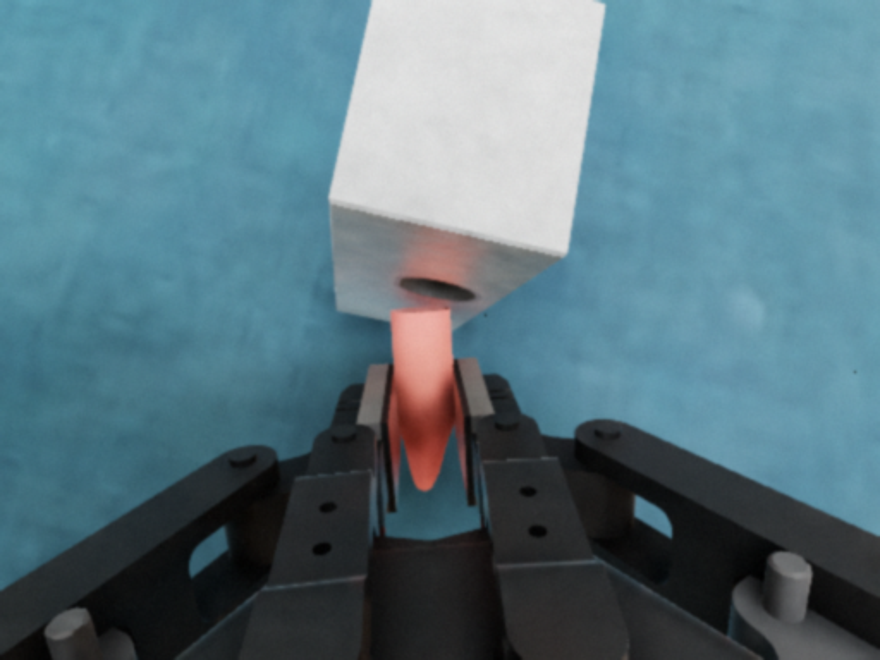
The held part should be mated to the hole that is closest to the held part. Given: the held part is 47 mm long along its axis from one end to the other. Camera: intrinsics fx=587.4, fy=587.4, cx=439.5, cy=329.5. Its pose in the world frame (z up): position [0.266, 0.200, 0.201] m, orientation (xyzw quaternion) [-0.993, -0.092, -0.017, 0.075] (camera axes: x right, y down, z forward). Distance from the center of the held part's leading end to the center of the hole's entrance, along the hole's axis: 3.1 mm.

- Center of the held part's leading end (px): (419, 309)
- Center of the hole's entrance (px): (436, 289)
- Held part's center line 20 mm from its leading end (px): (423, 386)
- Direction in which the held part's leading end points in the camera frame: [-0.05, -0.99, -0.12]
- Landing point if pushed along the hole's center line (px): (421, 298)
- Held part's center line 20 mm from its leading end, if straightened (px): (404, 386)

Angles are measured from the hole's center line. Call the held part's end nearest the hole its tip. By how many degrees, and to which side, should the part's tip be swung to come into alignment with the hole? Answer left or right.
14 degrees, right

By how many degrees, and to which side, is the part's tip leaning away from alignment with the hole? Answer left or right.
14 degrees, left

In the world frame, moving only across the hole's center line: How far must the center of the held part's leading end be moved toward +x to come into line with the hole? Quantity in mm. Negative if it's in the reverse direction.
3

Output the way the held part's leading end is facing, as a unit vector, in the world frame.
[-0.23, 0.94, 0.26]

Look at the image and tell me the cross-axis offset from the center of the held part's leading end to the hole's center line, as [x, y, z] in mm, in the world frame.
[3.3, 0.0, 12.8]

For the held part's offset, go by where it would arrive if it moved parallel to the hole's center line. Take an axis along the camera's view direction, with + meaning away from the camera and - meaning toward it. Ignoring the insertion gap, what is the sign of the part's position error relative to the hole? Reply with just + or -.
+

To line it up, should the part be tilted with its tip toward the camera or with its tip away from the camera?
Tilt it 16° with its tip away from the camera.
